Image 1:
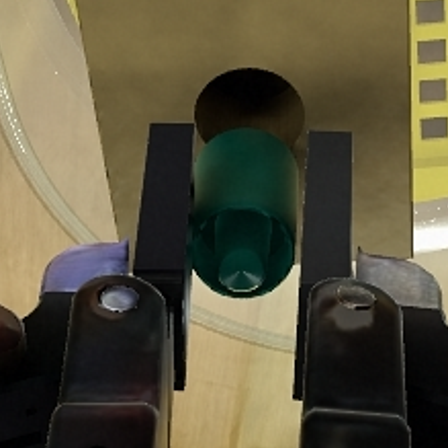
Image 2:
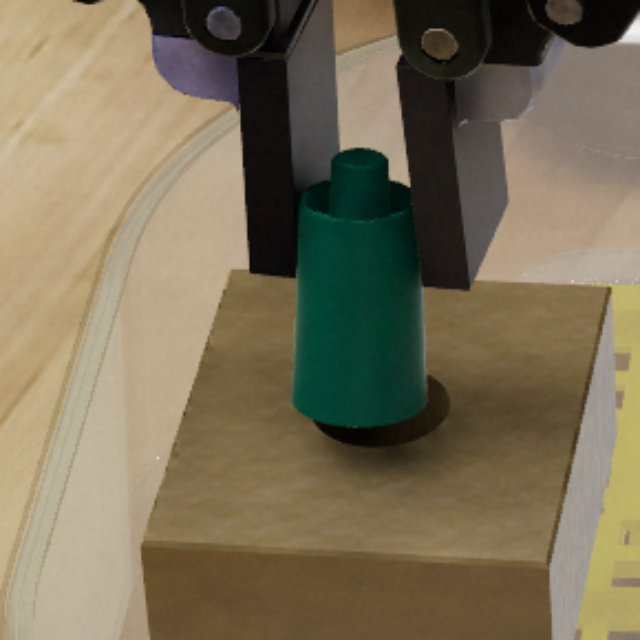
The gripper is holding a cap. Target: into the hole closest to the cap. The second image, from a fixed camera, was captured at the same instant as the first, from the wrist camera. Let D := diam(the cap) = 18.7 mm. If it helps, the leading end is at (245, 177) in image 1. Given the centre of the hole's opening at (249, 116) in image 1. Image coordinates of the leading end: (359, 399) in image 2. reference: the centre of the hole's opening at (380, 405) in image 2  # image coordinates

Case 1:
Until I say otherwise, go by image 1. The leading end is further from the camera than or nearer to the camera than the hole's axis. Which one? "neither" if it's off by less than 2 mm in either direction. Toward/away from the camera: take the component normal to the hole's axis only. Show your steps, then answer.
Image 1: leading end at (245, 177), hole at (249, 116)
Image 2: leading end at (359, 399), hole at (380, 405)
Let g be the gap along the axis, d the offset away from image 1's camera, and s the offset to the right in image 1
s ≈ -0.1 mm
In image 1 it looks 10.8 mm out along the axis: 0.53 g + 0.85 d = 10.8
In image 2 it looks 1.1 mm out along the axis: 0.81 g - 0.55 d - 0.19 s = 1.1
Solving: g = 7.0 mm, d = 8.3 mm
So: further
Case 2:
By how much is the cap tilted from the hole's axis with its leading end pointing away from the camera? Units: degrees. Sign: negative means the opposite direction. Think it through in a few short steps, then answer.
Leading end at (245, 177)
30 mm back along its center line: (242, 252)
If it were straight, that would be at (240, 285)
The difference has a component of 30.6 px nearer to the camera
At about 5.01 px/mm, that's 30.6 / 5.01 = 6.1 mm
Its back end leans asin(6.1 / 30) = 12° that way, so its leading end points further from the camera
So: 12
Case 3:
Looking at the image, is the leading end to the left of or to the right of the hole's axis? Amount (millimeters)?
left, 0.1 mm
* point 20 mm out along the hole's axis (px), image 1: (246, 180)
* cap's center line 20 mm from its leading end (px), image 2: (359, 266)
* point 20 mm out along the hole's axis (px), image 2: (372, 288)
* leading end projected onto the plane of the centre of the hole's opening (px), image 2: (362, 440)
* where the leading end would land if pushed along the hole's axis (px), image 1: (246, 155)
